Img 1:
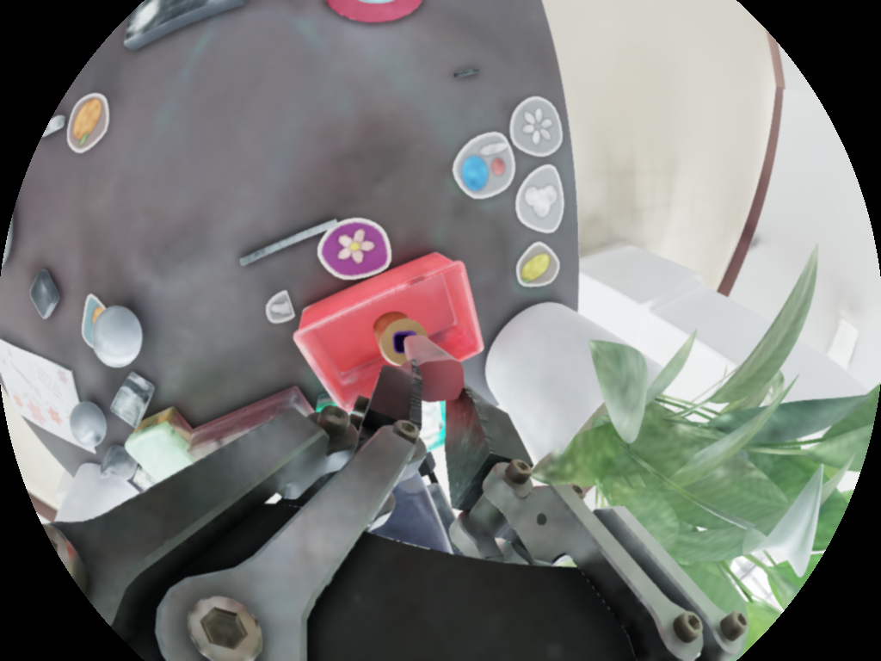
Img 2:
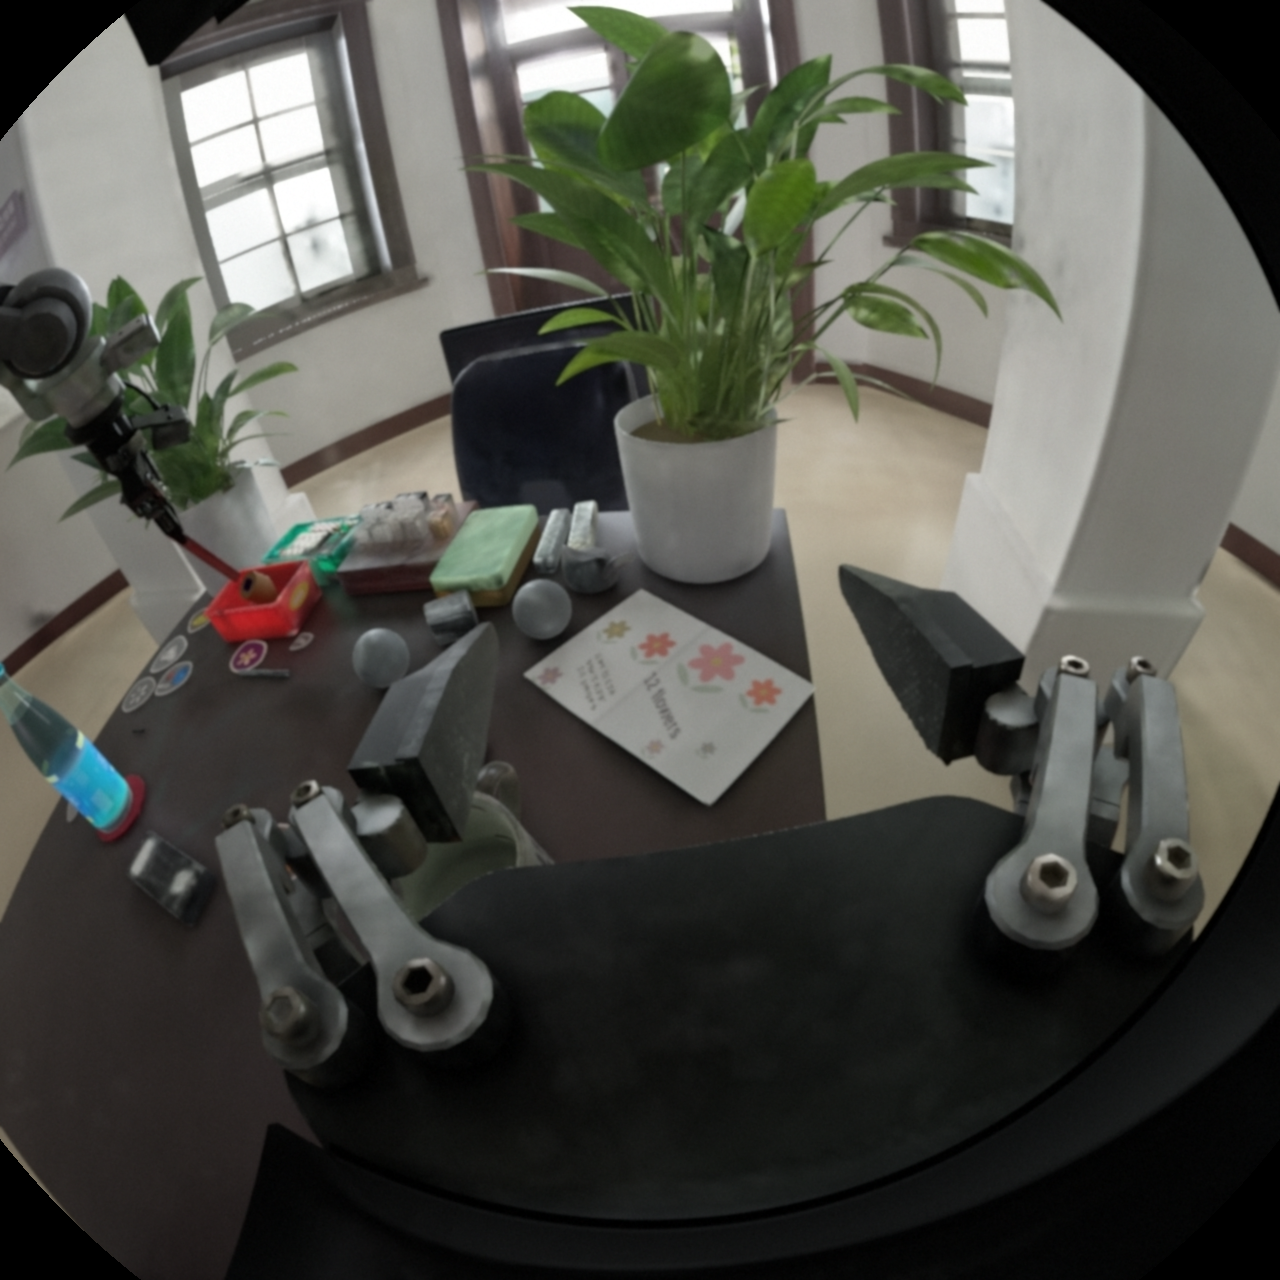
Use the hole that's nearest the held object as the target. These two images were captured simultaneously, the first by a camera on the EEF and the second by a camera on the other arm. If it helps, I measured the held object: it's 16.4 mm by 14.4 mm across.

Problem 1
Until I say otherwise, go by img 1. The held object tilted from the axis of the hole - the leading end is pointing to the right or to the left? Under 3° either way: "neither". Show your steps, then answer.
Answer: Leading end at (415, 345)
50 mm back along its center line: (421, 354)
If it were straight, that would be at (431, 339)
The difference has a component of 10.0 px to the left
At about 1.69 px/mm, that's 10.0 / 1.69 = 5.9 mm
Its tail end leans asin(5.9 / 50) = 7° that way, so its leading end points to the right
Answer: right
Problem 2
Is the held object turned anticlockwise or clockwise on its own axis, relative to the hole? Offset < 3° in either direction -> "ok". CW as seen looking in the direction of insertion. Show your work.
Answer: Across its leading end, its midline runs from (404, 346) to (426, 344)
Matched to the hole, that would run from (404, 345) to (426, 344)
So it's rolled about 1° anticlockwise
Answer: ok
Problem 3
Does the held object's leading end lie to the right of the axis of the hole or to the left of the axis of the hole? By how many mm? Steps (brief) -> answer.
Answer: Leading end at (415, 345), hole at (405, 341)
Gap along the axis ≈ 19.9 mm
Pushed straight in, it lands at (410, 346)
Its miss has a component of 5.1 px to the right
Scale that way ≈ 1.23 px/mm
Offset = 5.1 / 1.23 = 4.1 mm
Answer: right, 4.1 mm
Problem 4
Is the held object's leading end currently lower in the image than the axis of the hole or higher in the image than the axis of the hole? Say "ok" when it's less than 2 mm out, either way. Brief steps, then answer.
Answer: Leading end at (415, 345), hole at (405, 341)
Gap along the axis ≈ 19.9 mm
Pushed straight in, it lands at (410, 346)
Its miss has a component of 4.6 px toward the bottom of the picture
Scale that way ≈ 1.25 px/mm
Offset = 4.6 / 1.25 = 3.7 mm
Answer: lower
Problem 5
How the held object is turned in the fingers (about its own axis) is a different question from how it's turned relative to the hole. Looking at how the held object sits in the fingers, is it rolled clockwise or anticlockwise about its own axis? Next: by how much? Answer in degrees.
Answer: anticlockwise, 28°
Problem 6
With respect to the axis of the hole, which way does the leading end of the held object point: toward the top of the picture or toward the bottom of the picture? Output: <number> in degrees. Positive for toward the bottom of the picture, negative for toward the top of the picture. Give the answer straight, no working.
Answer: -10
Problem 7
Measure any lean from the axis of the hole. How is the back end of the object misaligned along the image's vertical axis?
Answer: Tilted down
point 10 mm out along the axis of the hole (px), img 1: (407, 341)
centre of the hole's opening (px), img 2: (247, 584)
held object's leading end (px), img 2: (236, 576)
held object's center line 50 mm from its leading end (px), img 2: (210, 559)
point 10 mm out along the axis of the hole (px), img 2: (242, 582)
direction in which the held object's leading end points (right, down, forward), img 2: [0.09, 0.33, 0.94]
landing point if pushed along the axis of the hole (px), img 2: (247, 581)
